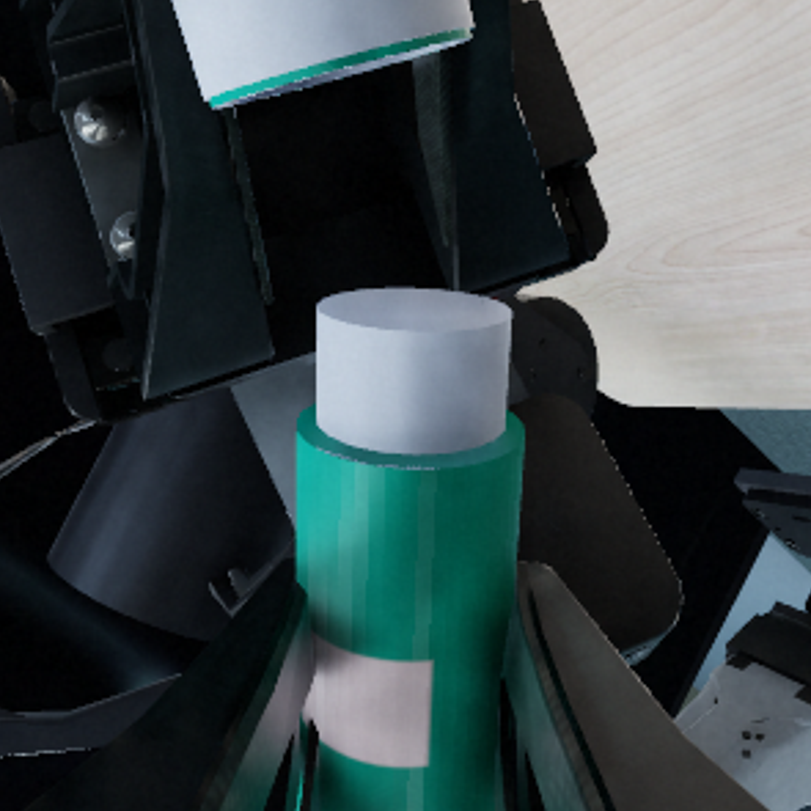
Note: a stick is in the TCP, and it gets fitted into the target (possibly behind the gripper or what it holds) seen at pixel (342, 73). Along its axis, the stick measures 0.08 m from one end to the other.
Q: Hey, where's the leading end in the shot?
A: (414, 307)

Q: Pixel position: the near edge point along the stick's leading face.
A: (422, 331)

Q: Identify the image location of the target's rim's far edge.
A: (343, 77)

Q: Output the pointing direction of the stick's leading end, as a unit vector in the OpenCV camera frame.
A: [0.03, -0.97, -0.23]

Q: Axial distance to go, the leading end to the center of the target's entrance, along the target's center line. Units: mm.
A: 23.9 mm

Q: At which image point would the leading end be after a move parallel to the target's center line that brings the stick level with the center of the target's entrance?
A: (351, 72)

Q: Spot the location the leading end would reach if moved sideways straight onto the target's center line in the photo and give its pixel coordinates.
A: (409, 320)

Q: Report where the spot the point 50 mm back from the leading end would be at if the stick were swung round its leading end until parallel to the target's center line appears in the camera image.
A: (522, 707)

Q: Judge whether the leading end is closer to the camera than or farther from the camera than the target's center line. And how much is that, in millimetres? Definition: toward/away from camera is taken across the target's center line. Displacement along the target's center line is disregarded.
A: Unclear from this view: probably between 7.0 mm closer and 23.0 mm farther. I'd look again from closer, or from another side.

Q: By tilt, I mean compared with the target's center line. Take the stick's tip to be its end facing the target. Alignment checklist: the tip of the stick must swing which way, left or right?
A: left
